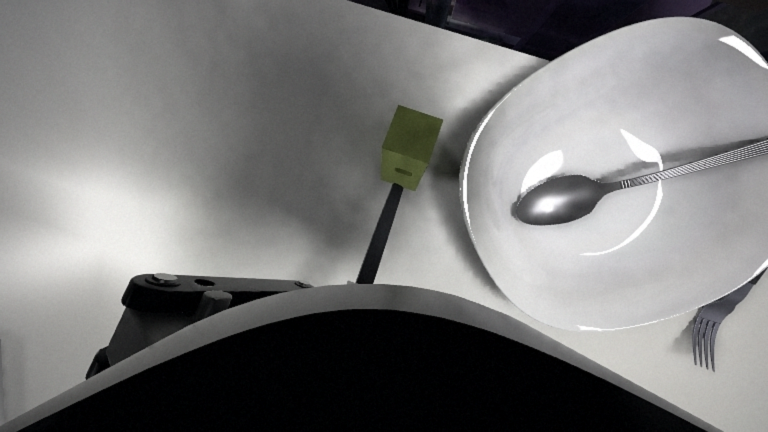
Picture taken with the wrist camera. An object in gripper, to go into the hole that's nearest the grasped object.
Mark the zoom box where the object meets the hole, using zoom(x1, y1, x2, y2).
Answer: zoom(360, 140, 460, 240)
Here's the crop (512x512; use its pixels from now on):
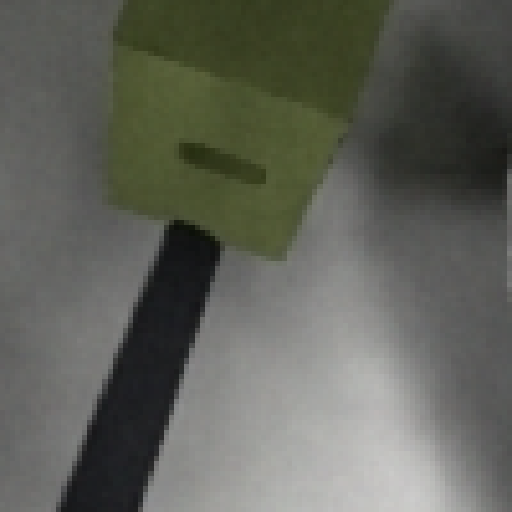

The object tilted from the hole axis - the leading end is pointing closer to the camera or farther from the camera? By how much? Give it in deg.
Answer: 5° farther

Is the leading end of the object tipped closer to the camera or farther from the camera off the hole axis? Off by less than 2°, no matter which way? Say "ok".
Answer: Farther

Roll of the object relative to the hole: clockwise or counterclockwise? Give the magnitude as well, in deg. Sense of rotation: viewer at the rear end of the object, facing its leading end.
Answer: Hard to tell from this view: somewhere between 23° clockwise and 14° counterclockwise. I'd look again from closer, or from another side.
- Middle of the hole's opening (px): (222, 163)
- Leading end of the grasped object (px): (198, 229)
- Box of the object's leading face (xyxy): [169, 213, 226, 244]
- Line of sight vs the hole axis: 67°
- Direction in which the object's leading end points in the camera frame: [0.32, -0.90, 0.30]
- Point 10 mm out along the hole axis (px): (199, 225)
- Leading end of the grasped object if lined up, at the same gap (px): (198, 229)
